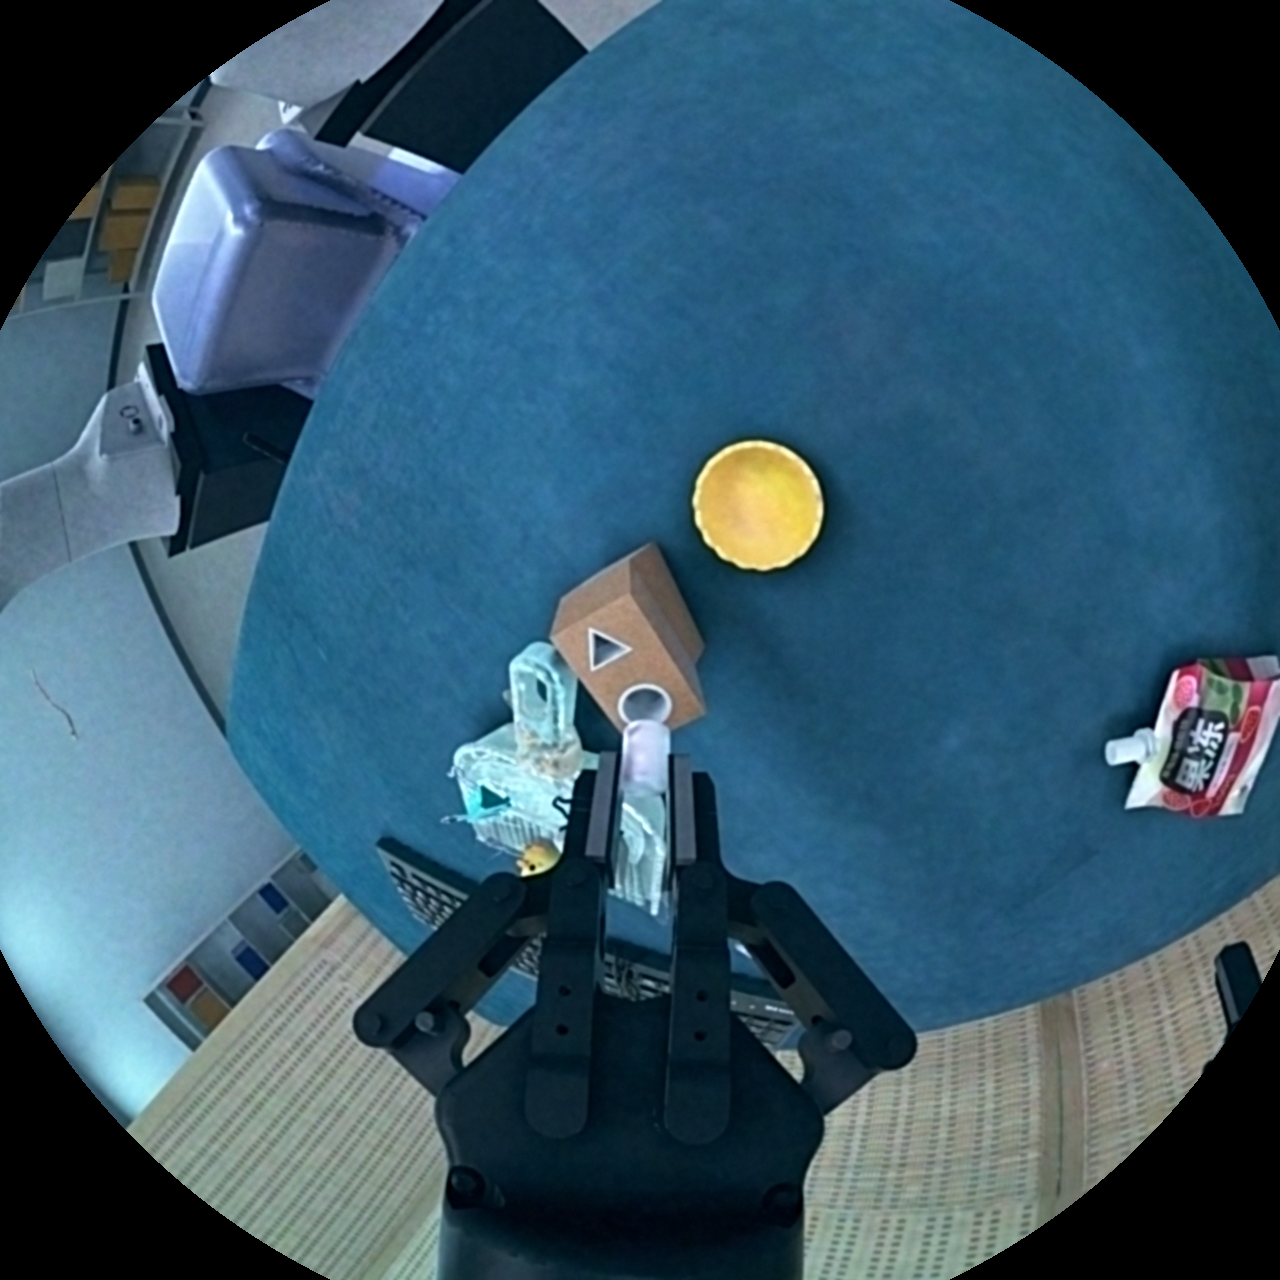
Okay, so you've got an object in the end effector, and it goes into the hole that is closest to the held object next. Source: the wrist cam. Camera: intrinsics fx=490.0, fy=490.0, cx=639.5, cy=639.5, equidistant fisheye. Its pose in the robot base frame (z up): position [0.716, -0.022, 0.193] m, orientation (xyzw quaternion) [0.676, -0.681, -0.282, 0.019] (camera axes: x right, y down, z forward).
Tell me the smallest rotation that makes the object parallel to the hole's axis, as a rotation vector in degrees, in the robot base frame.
[6, 20, 9]
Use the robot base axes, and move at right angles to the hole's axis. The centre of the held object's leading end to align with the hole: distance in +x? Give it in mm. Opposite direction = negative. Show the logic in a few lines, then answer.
Move right ≈ -0.2 mm, along [-0.02, -0.92, -0.39]
Move away from the camera ≈ 0.1 mm, along [-1.00, 0.03, -0.04]
x: -0.2 × -0.02 + 0.1 × -1.0 = -0.1 mm
Final answer: -0.1
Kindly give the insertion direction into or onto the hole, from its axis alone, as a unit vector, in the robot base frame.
[0.05, 0.38, -0.92]
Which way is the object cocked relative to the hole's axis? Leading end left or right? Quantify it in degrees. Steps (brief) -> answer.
Leading end at [647, 730]
20 mm back along its center line: [644, 785]
If it were straight, that would be at [650, 770]
The difference has a component of 6.7 px left
At about 3.36 px/mm, that's 6.7 / 3.36 = 2.0 mm
Its back end leans asin(2.0 / 20) = 6° that way, so its leading end points right
Final answer: 6 degrees right
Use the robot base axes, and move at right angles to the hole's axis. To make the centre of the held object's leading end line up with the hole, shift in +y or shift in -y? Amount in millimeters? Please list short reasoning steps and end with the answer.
Move right ≈ -0.2 mm, along [-0.02, -0.92, -0.39]
Move away from the camera ≈ 0.1 mm, along [-1.00, 0.03, -0.04]
y: -0.2 × -0.92 + 0.1 × 0.03 = 0.2 mm
Final answer: 0.2 mm +y
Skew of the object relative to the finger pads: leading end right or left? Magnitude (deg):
0 degrees
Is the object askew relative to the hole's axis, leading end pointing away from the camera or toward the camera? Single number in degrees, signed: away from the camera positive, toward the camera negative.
-22
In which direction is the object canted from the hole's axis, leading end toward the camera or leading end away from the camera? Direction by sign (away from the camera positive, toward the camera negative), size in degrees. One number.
-22
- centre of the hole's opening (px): [644, 706]
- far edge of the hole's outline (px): [646, 724]
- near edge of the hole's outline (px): [643, 688]
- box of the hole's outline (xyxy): [622, 688, 667, 724]
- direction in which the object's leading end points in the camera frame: [0.04, -0.75, 0.66]
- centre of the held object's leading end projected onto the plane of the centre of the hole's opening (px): [645, 706]
